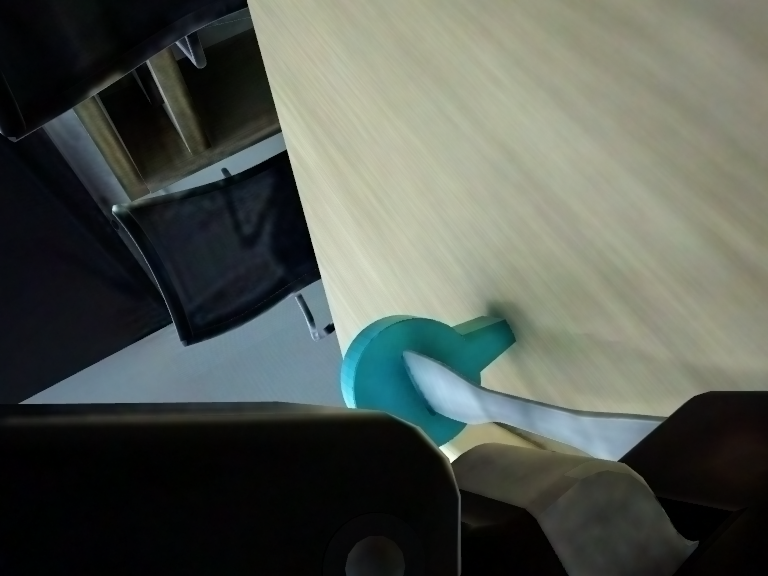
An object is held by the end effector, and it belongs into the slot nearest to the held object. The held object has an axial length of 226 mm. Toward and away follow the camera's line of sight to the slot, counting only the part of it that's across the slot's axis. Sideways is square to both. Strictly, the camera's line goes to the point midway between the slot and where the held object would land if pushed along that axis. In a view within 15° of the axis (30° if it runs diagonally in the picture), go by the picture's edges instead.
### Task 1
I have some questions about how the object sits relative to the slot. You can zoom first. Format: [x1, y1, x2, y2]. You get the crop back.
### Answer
[360, 290, 520, 450]
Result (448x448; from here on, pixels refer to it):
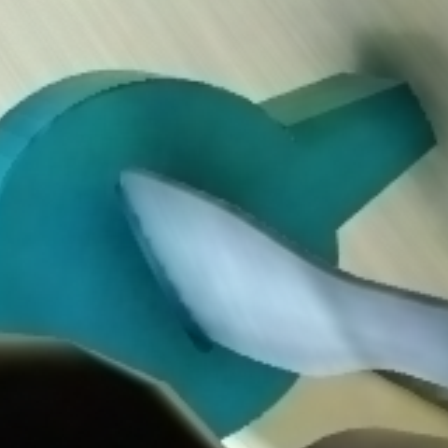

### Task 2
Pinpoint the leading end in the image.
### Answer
(154, 246)

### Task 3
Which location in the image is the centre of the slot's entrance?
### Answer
(164, 267)

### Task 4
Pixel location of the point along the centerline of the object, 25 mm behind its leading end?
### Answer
(228, 269)

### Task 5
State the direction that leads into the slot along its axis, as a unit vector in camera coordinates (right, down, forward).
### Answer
[-0.25, -0.02, 0.97]

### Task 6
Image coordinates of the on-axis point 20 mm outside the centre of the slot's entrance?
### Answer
(219, 295)

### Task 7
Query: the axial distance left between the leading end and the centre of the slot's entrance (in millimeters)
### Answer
2.9 mm

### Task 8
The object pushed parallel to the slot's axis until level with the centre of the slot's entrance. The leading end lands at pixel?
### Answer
(146, 243)

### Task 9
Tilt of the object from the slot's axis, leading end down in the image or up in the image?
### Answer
down

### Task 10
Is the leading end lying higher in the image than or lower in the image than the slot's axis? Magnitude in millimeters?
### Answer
higher, 1.5 mm

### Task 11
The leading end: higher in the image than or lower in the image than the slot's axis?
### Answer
higher

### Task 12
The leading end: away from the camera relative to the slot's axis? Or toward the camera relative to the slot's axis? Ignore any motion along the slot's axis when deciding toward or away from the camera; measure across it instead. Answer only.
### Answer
toward

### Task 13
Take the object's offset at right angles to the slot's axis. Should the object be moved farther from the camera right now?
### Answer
Yes
